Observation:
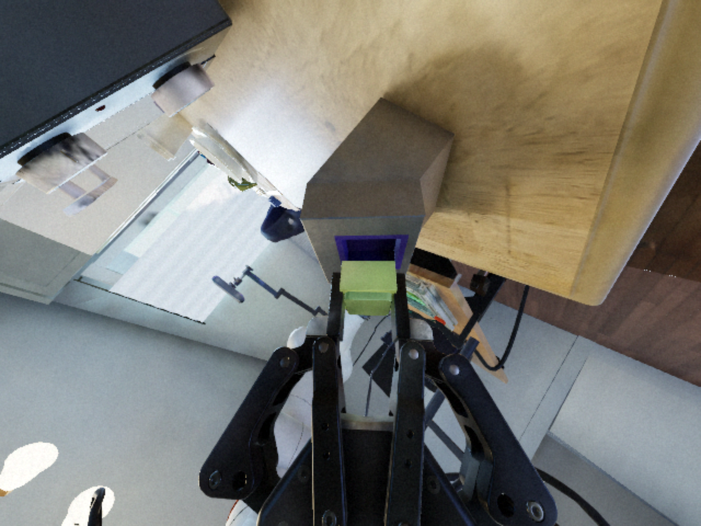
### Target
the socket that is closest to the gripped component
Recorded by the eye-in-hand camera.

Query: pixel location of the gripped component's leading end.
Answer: [368, 273]
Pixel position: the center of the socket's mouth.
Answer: [370, 254]
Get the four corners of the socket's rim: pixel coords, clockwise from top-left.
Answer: [341, 239], [401, 238], [395, 266], [347, 266]
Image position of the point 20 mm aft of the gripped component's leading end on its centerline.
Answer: [367, 302]
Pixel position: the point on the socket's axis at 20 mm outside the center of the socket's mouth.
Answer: [371, 281]
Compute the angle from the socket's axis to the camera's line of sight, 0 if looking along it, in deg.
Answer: 59°
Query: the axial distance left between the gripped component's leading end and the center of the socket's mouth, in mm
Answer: 14 mm
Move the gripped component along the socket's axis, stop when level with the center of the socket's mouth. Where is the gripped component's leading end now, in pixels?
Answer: [368, 255]
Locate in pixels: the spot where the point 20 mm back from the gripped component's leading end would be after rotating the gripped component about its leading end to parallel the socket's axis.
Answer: [368, 302]
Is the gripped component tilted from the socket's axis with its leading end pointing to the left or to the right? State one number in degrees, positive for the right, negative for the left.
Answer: 0
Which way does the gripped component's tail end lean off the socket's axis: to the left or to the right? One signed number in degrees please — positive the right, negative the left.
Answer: 0
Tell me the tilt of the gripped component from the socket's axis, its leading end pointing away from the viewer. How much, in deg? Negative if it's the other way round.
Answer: 4
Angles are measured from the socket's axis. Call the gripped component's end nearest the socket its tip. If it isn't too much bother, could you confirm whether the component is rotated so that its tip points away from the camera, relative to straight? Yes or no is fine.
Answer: Yes
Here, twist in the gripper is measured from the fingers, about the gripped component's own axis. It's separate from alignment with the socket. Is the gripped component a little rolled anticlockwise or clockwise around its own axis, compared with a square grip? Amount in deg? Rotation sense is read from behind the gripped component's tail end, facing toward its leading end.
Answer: anticlockwise, 1°
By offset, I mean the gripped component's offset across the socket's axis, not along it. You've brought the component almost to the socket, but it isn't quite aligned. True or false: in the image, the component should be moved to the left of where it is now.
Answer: False
